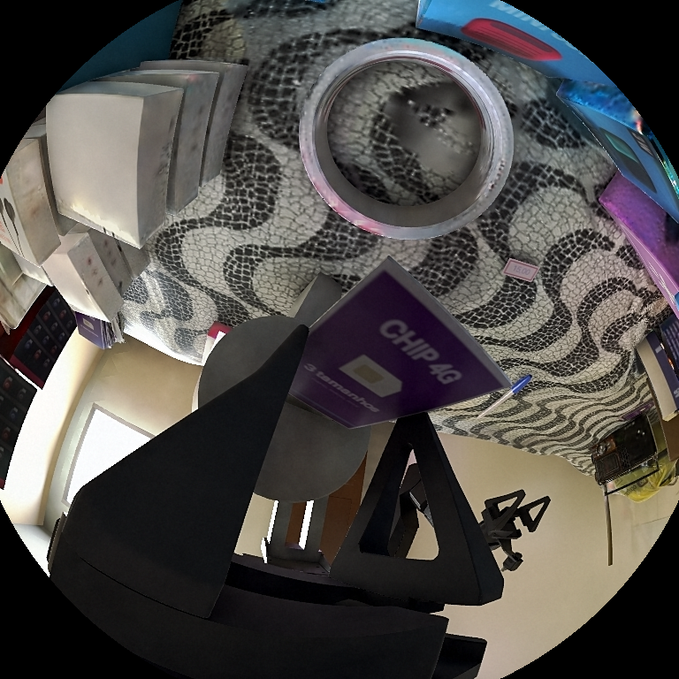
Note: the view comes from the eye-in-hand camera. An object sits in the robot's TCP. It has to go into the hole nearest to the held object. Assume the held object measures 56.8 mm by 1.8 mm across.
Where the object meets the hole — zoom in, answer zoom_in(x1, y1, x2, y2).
zoom_in(220, 130, 590, 500)
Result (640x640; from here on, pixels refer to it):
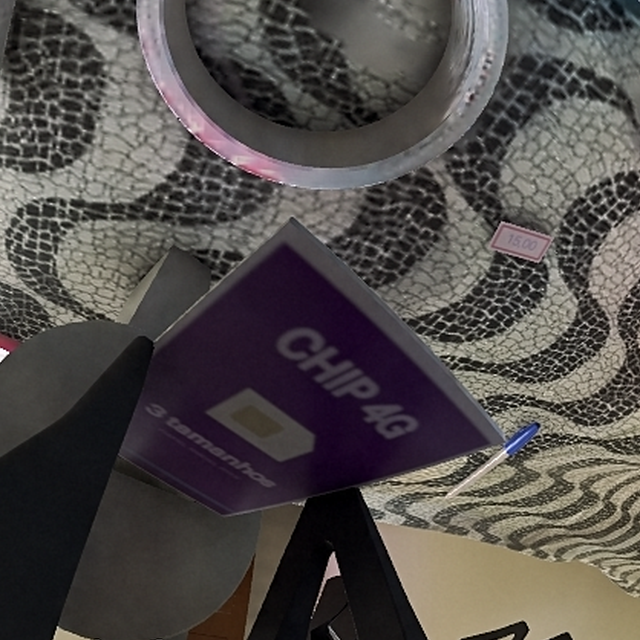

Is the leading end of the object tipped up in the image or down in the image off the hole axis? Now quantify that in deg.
up, 1°

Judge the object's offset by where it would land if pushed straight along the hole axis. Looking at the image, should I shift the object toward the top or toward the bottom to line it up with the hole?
Shift it toward the top of the image.

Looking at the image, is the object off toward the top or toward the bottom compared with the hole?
It's off toward the bottom of the image.

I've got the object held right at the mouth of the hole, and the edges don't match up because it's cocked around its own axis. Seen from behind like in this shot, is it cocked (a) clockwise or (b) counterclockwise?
a

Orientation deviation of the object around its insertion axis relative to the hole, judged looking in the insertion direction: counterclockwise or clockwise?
clockwise

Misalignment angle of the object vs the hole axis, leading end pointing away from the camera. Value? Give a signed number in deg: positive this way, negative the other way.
4

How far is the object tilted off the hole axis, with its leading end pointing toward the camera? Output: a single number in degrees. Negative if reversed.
-4

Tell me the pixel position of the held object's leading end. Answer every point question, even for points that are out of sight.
[151, 472]

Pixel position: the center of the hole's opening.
[135, 471]

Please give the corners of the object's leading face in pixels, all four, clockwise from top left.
[73, 419], [225, 511], [223, 516], [70, 424]

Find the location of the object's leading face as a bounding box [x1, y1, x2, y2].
[70, 419, 225, 516]

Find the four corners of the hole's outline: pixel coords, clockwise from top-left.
[51, 426], [212, 495], [210, 508], [46, 440]

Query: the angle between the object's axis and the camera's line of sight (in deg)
28°

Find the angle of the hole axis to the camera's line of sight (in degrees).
30°

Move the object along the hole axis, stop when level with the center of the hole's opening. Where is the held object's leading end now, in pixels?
[139, 477]

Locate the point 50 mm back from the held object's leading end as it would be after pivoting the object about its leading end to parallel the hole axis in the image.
[266, 420]

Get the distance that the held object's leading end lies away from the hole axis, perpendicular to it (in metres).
0.002 m
